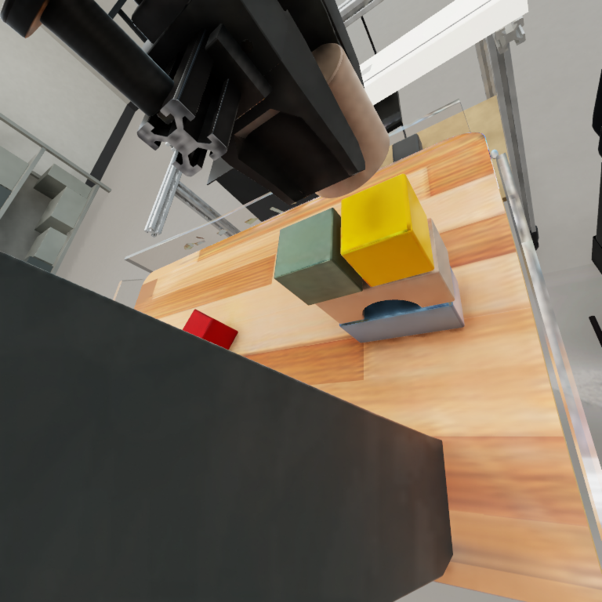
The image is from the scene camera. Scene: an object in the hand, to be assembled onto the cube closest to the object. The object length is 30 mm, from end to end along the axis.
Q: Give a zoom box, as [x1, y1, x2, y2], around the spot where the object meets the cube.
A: [290, 70, 500, 280]
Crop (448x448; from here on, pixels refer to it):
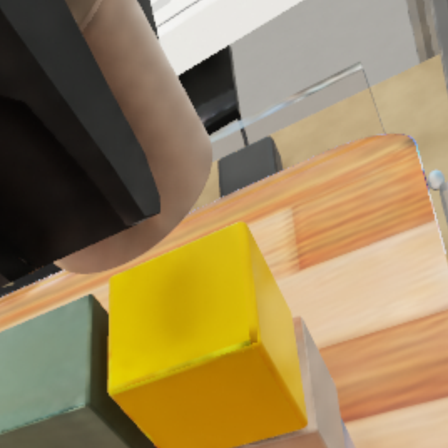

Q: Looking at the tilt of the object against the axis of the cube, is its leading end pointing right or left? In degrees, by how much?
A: Right, 1.1°

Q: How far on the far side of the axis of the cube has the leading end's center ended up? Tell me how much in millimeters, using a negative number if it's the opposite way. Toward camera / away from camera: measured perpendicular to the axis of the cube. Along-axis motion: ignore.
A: -1.1

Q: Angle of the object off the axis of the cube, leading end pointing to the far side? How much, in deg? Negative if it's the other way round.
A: 0.1
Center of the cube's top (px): (174, 305)
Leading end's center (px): (125, 198)
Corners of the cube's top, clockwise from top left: (106, 275), (243, 215), (259, 341), (104, 394)
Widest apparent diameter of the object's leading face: 200 px
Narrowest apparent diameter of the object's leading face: 108 px
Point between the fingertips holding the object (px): (90, 149)
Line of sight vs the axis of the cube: 47.8°
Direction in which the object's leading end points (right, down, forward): [0.58, 0.42, 0.70]
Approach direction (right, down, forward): [0.57, 0.43, 0.70]
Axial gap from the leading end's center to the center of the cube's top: 25.0 mm
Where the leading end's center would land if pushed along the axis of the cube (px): (190, 298)
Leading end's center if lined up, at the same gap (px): (107, 208)
